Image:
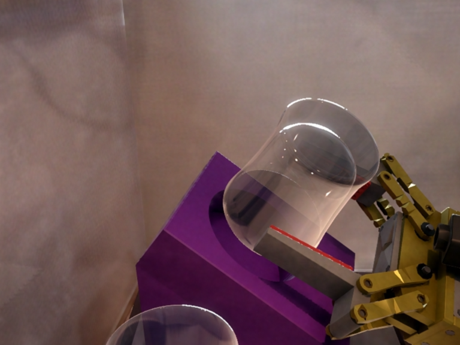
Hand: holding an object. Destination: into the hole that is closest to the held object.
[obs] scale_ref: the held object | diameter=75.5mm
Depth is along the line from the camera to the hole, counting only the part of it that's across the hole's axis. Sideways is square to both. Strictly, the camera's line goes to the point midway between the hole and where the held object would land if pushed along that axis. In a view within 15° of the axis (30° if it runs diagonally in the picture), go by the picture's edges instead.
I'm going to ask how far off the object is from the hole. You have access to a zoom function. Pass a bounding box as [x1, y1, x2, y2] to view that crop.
[170, 105, 410, 345]
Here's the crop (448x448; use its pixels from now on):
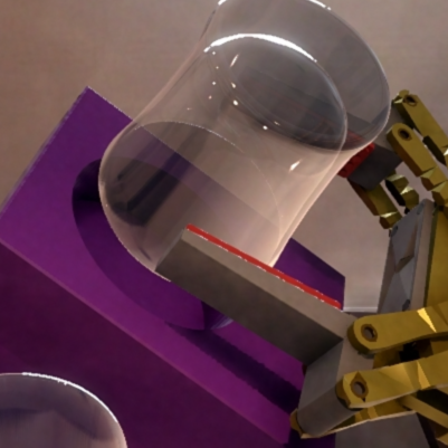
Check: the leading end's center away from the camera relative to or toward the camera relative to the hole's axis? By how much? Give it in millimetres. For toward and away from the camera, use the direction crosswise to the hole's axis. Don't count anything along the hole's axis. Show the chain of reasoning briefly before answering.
Leading end at [193, 200], hole at [162, 237]
Gap along the axis ≈ 19.2 mm
Pushed straight in, it lands at [164, 231]
Its miss has a component of 5.5 px away from the camera
Scale that way ≈ 1.48 px/mm
Offset = 5.5 / 1.48 = 3.7 mm
=> 3.7 mm away
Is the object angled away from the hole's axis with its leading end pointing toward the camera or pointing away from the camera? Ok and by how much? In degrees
18° away
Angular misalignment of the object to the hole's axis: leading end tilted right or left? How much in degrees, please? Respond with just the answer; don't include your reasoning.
4° right
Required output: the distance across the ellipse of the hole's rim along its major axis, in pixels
213
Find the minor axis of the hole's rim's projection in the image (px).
122
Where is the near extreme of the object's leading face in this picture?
[137, 262]
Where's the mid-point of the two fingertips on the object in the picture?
[187, 153]
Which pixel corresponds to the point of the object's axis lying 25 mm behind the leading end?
[221, 164]
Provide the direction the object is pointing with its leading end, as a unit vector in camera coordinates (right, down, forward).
[-0.33, 0.58, 0.75]
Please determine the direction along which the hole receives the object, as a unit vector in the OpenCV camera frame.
[-0.54, 0.66, 0.53]
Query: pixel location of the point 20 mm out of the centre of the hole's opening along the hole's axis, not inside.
[193, 205]
